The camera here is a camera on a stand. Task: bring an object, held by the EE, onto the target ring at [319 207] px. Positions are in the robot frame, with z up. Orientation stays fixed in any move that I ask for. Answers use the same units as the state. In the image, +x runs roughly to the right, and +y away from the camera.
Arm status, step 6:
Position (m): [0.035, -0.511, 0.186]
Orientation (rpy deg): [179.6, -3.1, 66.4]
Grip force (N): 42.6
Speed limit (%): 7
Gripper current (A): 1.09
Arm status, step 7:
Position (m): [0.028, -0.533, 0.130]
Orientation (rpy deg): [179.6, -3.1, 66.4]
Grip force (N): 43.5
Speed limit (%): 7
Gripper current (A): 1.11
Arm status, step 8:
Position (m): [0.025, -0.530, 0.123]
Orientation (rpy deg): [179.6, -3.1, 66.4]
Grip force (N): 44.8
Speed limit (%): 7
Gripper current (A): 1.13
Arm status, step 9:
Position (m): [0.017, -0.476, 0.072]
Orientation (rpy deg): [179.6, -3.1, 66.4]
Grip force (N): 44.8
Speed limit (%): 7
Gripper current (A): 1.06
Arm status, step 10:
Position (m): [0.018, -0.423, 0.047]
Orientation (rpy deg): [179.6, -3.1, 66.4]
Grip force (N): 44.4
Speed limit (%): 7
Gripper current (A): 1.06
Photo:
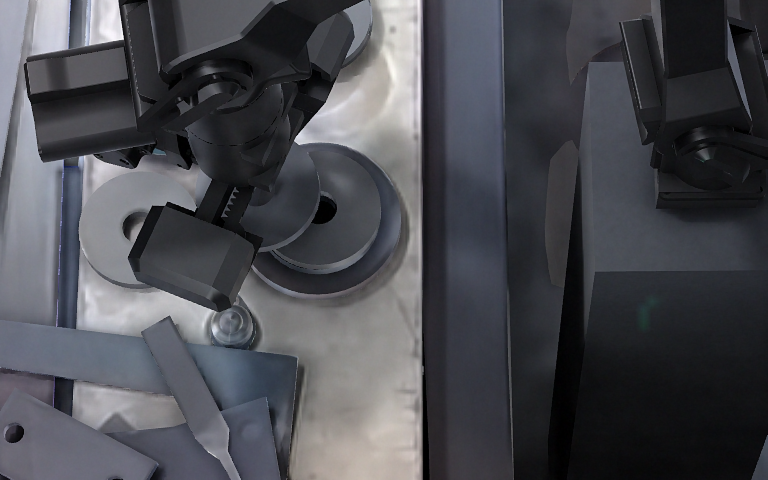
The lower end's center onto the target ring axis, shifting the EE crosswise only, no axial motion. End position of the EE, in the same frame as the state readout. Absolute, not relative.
[0.053, -0.425, 0.047]
